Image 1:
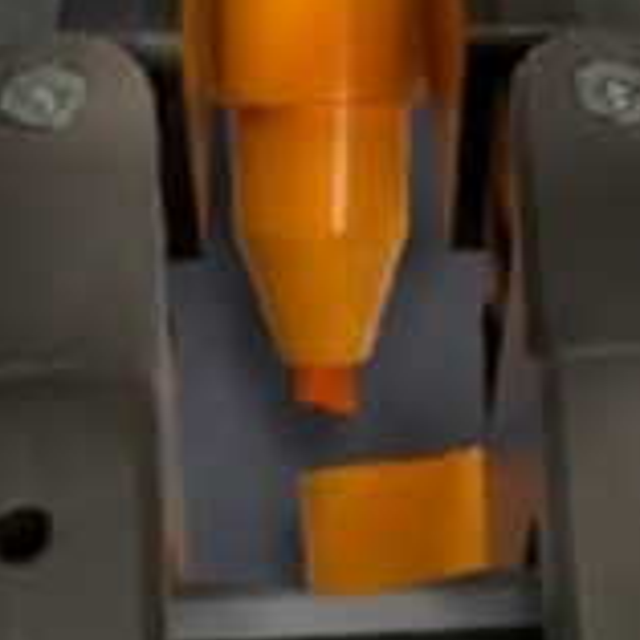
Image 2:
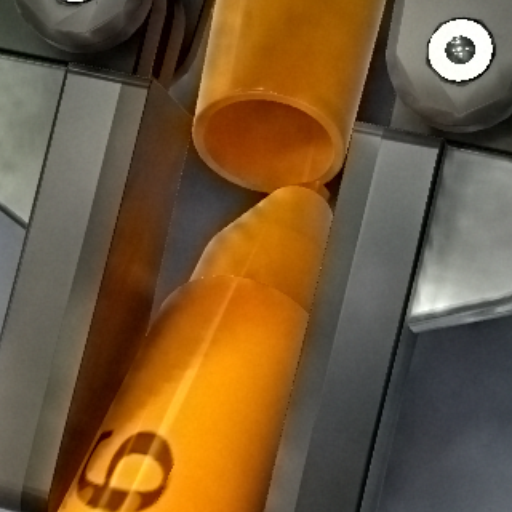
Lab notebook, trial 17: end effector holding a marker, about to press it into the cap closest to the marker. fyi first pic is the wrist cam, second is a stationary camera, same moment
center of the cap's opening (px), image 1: (396, 461)
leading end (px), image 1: (331, 419)
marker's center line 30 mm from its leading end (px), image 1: (323, 53)
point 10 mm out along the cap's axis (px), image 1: (379, 340)
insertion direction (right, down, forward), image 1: [0.14, 0.98, -0.10]
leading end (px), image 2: (307, 185)
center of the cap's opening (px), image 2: (268, 144)
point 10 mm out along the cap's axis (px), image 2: (251, 219)
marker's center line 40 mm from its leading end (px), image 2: (193, 447)
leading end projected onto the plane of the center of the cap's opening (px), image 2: (313, 155)
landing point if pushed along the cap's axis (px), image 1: (338, 469)
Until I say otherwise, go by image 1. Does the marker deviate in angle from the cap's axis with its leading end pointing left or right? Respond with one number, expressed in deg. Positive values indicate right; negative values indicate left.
-7
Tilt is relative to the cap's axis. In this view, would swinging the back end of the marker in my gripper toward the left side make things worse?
No
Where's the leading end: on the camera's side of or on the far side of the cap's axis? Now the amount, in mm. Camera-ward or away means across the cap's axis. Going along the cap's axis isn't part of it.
far side, 0.6 mm
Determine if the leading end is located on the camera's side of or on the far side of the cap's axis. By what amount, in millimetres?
far side, 0.6 mm
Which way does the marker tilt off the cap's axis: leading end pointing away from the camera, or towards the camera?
away
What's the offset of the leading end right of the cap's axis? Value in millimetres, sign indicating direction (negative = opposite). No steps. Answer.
-4.8
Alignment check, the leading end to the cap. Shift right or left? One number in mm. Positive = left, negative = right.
-4.8
